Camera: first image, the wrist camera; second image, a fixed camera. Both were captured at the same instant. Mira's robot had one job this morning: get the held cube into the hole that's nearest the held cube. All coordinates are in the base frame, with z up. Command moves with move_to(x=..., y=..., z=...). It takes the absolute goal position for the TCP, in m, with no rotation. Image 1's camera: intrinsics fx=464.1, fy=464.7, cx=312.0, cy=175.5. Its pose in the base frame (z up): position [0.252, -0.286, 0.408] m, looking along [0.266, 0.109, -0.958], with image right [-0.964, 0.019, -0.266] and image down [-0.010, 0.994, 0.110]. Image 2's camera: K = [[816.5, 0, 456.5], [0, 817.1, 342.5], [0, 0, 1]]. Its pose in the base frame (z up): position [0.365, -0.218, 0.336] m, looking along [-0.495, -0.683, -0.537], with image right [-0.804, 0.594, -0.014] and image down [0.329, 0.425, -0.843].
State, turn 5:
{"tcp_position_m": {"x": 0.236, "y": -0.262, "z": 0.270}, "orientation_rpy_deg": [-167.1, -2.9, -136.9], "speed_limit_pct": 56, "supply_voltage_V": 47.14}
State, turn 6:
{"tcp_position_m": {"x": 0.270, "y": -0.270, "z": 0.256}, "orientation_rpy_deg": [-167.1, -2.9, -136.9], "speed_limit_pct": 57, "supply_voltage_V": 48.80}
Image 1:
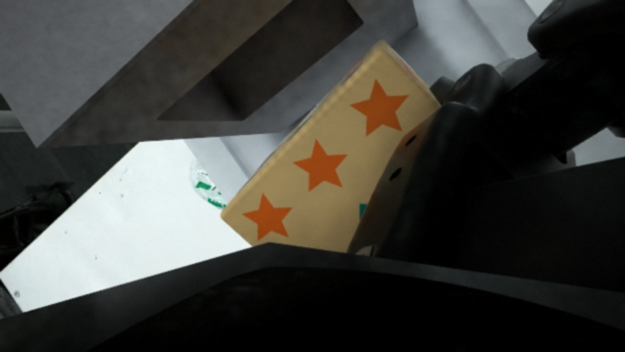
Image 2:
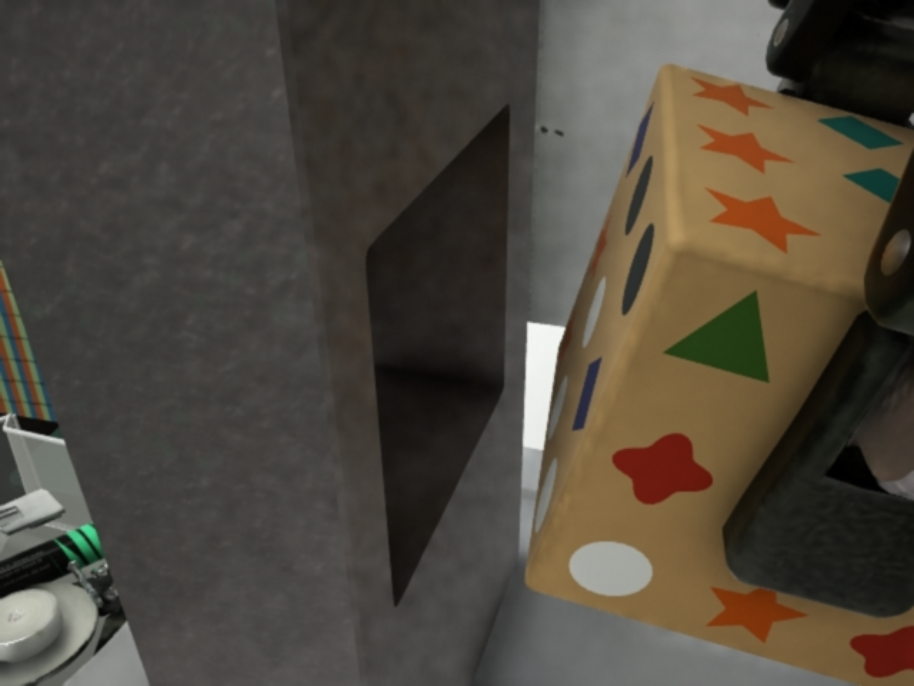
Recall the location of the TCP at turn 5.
{"x": 0.236, "y": -0.262, "z": 0.270}
